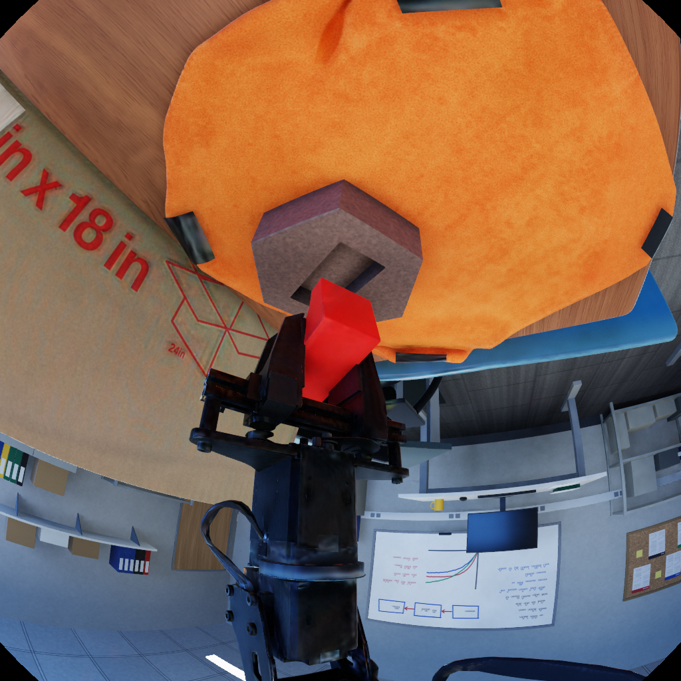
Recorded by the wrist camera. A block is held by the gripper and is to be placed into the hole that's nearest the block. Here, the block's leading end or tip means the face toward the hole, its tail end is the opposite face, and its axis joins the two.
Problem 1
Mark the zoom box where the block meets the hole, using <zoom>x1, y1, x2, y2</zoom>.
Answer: <zoom>210, 200, 420, 410</zoom>
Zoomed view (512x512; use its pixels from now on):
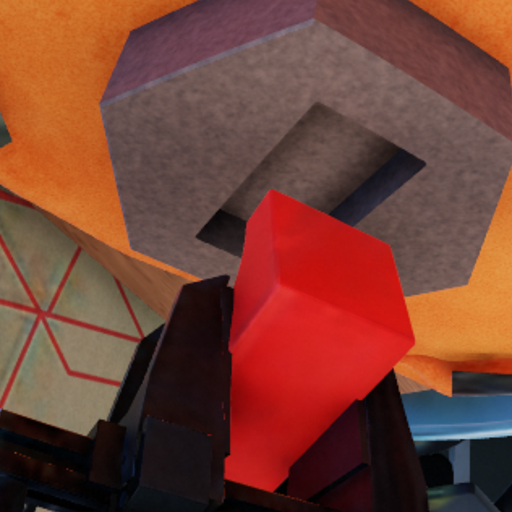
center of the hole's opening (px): (301, 202)
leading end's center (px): (260, 312)
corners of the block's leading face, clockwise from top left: (270, 186), (391, 244), (253, 409), (145, 372)
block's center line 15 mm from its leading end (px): (263, 361)
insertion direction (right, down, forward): [0.09, -0.85, 0.51]
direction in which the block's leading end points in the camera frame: [-0.09, -0.70, 0.71]
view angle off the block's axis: 42 degrees
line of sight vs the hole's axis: 49 degrees
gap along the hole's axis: 31.1 mm
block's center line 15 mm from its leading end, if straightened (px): (251, 372)
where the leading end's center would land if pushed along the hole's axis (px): (277, 204)
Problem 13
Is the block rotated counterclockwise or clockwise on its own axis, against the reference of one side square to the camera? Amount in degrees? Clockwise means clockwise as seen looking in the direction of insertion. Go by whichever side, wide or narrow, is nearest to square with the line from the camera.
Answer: 32 degrees clockwise
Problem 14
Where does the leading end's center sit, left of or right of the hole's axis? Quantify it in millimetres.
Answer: 5.6 mm left
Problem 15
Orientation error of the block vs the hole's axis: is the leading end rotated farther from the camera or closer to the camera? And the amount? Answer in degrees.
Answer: 16 degrees farther
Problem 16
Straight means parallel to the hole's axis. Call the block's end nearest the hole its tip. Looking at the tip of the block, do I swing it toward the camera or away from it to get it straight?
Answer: Toward
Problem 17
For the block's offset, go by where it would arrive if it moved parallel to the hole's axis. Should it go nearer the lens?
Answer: Yes
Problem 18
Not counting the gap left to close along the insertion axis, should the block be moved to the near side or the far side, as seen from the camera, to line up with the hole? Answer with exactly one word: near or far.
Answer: near
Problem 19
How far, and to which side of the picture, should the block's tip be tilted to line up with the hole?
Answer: 8° to the right
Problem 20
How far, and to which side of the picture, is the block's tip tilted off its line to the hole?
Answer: 8° to the left
